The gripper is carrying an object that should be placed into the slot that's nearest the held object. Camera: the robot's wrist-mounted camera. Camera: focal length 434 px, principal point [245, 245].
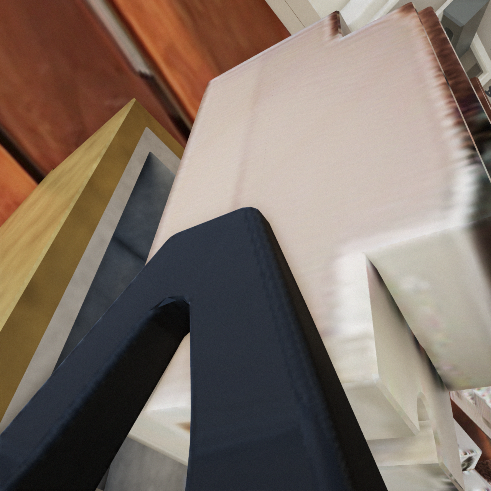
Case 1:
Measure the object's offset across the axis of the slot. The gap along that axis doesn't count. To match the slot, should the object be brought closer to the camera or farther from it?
Farther

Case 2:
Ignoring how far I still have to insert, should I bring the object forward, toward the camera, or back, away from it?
I should bring it back.

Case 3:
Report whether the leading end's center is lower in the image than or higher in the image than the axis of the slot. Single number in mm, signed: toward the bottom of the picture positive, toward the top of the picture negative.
-3.1

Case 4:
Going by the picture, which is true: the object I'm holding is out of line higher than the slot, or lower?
higher

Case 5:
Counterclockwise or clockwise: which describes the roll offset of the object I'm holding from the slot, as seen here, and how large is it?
Counterclockwise, 3.2°.

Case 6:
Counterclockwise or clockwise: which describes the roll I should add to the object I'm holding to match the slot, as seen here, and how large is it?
Clockwise, 3.2°.

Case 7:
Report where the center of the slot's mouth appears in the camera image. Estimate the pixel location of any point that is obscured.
[170, 301]

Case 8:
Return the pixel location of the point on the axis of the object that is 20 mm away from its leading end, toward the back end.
[318, 222]

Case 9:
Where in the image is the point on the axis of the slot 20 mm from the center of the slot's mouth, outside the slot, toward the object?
[239, 264]

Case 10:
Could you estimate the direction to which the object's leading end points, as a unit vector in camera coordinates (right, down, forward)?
[-0.83, 0.29, 0.47]

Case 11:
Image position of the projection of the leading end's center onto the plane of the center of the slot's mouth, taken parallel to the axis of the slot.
[160, 291]
